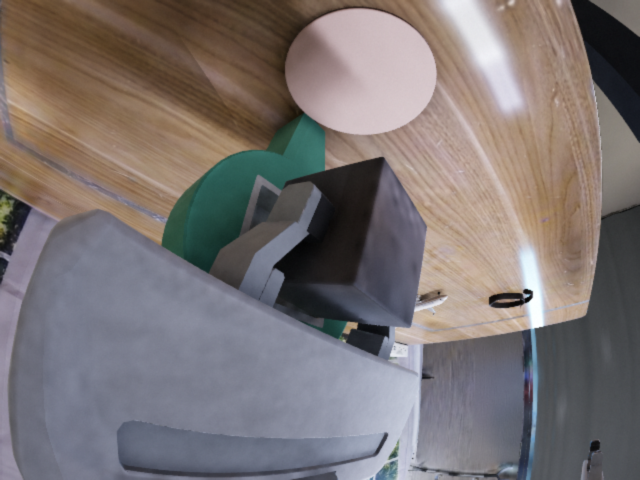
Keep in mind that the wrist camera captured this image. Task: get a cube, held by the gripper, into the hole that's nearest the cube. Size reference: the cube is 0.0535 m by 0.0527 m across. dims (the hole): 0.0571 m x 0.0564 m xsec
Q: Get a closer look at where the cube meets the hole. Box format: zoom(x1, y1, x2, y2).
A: zoom(170, 120, 450, 400)
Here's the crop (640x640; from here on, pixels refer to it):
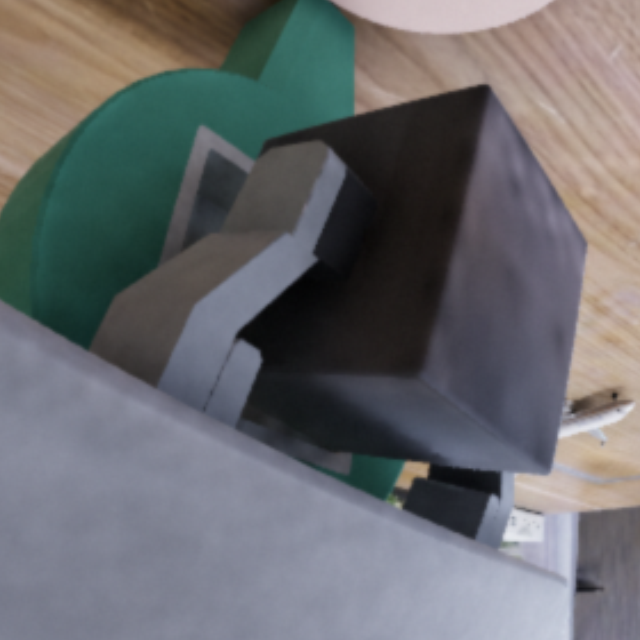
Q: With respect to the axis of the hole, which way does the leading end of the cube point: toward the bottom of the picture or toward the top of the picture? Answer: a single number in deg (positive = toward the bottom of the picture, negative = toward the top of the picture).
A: -10
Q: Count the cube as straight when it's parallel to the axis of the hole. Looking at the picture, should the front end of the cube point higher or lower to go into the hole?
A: lower
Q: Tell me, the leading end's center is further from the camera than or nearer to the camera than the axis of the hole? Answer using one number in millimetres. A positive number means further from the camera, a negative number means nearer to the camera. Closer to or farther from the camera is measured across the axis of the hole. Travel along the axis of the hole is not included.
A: -0.5
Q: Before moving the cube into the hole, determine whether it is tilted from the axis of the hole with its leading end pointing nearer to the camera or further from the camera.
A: further
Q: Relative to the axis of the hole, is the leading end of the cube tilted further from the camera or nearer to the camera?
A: further
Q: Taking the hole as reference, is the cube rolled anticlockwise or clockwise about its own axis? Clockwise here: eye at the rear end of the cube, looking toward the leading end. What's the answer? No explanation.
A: clockwise
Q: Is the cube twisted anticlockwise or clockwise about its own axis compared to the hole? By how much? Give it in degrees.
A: clockwise, 4 deg
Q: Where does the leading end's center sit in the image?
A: x=300, y=302
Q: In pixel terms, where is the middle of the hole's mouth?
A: x=275, y=305
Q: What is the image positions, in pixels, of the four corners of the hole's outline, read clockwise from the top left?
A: x=209, y=146, x=364, y=253, x=340, y=455, x=149, y=380
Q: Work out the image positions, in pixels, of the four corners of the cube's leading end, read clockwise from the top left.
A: x=263, y=137, x=391, y=259, x=335, y=452, x=170, y=362
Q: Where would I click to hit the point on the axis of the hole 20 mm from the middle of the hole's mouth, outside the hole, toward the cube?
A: x=339, y=287
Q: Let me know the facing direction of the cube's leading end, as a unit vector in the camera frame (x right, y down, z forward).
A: [-0.77, 0.06, 0.64]
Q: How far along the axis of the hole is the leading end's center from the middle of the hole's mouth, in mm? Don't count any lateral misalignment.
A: 8.3 mm
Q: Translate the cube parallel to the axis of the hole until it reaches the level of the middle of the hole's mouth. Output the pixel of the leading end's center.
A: x=274, y=309
